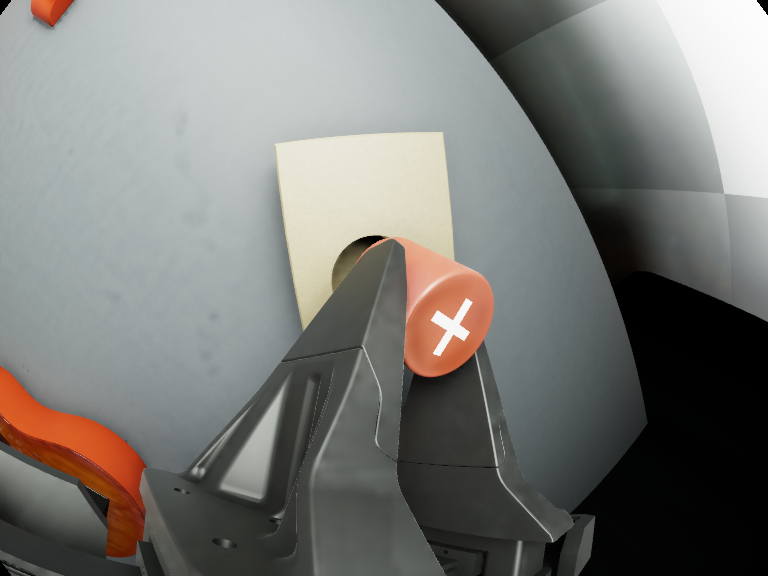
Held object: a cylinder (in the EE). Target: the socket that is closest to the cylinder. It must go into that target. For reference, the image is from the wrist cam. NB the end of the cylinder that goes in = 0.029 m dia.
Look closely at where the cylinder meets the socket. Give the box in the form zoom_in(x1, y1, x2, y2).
zoom_in(270, 150, 480, 360)
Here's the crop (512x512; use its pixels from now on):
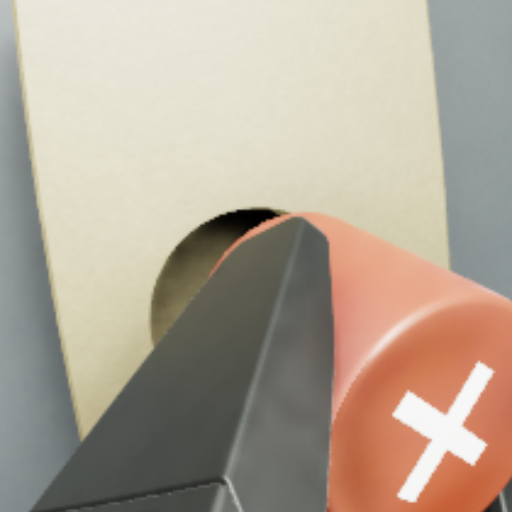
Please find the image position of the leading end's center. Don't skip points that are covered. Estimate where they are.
[292, 320]
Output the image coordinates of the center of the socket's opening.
[258, 317]
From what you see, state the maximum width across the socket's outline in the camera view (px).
216 px
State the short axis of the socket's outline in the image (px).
206 px
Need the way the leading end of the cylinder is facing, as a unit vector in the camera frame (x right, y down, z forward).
[-0.48, -0.36, 0.80]
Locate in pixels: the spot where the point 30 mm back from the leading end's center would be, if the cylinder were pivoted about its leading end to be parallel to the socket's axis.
[388, 387]
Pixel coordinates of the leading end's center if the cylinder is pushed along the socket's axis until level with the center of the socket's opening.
[269, 304]
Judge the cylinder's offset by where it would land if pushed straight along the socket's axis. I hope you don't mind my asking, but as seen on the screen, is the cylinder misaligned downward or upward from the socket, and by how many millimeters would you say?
Upward, 2 mm
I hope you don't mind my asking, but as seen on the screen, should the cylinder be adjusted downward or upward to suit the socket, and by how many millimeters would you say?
Downward, 2 mm
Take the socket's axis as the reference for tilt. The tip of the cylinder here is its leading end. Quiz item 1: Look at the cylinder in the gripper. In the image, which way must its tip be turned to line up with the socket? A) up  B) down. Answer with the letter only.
B
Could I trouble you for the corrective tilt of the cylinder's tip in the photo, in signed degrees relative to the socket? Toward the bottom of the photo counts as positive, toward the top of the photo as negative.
+9°
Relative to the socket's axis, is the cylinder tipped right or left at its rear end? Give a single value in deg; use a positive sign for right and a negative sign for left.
+12
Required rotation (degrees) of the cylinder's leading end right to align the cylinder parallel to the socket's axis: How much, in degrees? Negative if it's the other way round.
+12
